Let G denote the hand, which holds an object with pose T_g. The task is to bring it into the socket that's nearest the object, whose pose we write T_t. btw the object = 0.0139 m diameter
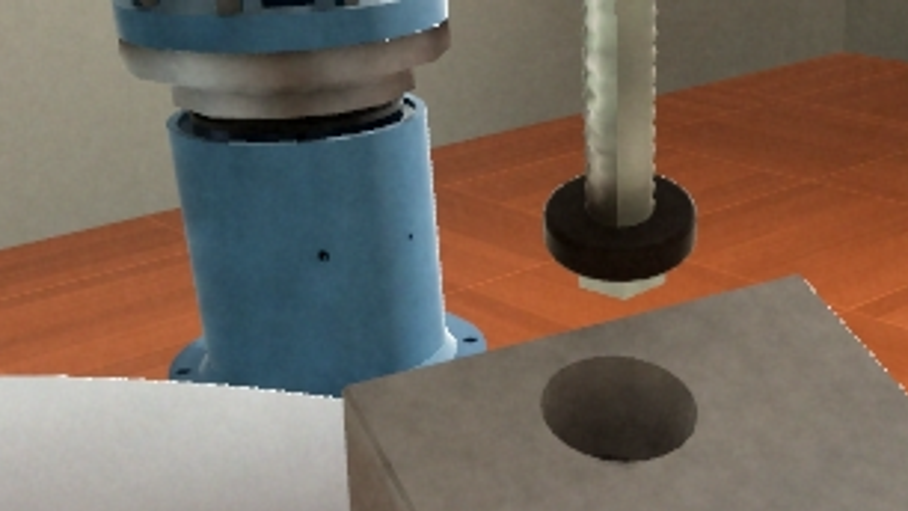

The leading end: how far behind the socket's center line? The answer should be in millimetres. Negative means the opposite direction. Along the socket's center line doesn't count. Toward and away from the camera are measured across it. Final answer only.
+6.0
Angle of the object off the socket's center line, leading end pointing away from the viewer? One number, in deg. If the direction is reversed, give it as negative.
-1
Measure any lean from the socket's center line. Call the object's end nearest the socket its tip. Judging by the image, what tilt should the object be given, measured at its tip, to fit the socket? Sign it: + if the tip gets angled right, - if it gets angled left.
-6°
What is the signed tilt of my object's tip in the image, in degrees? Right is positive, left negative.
6°
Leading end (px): (620, 271)
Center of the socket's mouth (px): (619, 407)
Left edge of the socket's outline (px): (540, 397)
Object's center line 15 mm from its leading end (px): (619, 127)
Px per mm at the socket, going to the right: 10.3
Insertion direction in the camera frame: [-0.10, 0.68, 0.73]
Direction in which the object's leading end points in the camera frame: [0.00, 0.70, 0.72]
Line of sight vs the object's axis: 55°
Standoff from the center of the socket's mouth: 11.5 mm
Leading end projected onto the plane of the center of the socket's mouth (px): (609, 365)
